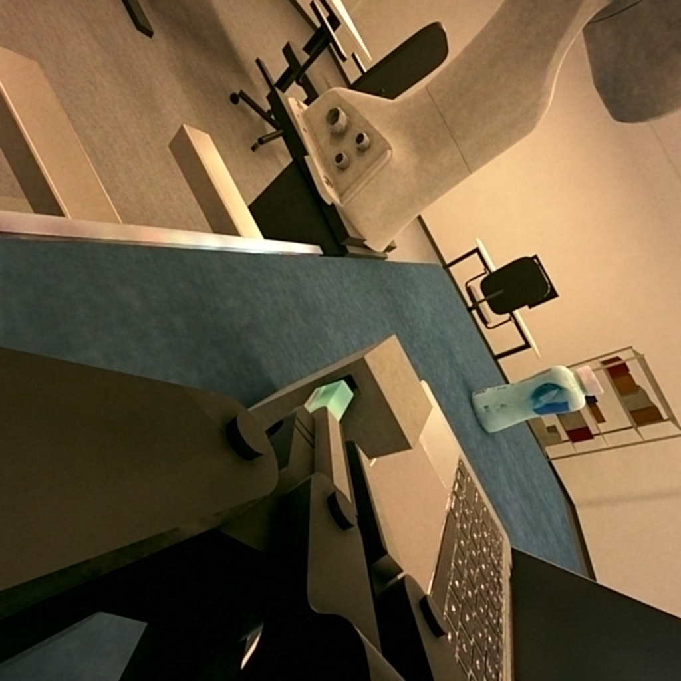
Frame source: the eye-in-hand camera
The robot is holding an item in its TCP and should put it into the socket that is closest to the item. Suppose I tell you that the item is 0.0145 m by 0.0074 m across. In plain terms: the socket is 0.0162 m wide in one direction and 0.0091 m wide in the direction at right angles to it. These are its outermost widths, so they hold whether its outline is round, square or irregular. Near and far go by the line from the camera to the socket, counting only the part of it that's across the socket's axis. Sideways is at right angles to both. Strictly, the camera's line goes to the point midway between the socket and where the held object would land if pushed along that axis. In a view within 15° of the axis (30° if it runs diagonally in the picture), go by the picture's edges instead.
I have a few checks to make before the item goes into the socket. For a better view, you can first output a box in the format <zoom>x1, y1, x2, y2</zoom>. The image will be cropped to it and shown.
<zoom>310, 330, 410, 430</zoom>
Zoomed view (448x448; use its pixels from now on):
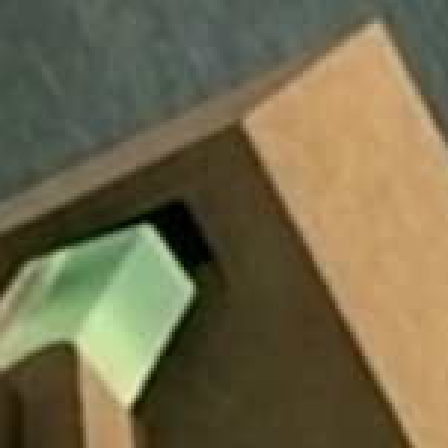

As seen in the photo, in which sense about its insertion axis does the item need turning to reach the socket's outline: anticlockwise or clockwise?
anticlockwise

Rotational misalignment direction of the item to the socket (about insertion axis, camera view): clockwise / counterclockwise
clockwise

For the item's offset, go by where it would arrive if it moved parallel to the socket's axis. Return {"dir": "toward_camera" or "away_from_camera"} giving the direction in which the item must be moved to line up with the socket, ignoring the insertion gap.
{"dir": "away_from_camera"}

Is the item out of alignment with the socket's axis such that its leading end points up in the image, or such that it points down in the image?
Up

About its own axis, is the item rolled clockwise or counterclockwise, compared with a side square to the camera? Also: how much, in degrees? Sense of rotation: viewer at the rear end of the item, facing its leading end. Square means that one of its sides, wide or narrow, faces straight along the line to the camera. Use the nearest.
30° clockwise

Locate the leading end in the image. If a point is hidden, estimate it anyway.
x=109, y=274

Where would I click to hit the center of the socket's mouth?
x=135, y=272

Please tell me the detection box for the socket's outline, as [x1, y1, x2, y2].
[45, 195, 231, 344]

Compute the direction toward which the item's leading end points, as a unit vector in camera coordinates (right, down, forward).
[0.39, -0.50, 0.77]

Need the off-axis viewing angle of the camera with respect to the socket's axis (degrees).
36

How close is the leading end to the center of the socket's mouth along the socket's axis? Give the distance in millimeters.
5.3 mm

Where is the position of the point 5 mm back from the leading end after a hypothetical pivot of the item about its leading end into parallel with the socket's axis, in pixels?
x=81, y=297

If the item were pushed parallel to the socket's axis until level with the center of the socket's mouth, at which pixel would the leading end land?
x=137, y=251

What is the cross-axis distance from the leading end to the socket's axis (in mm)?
2.0
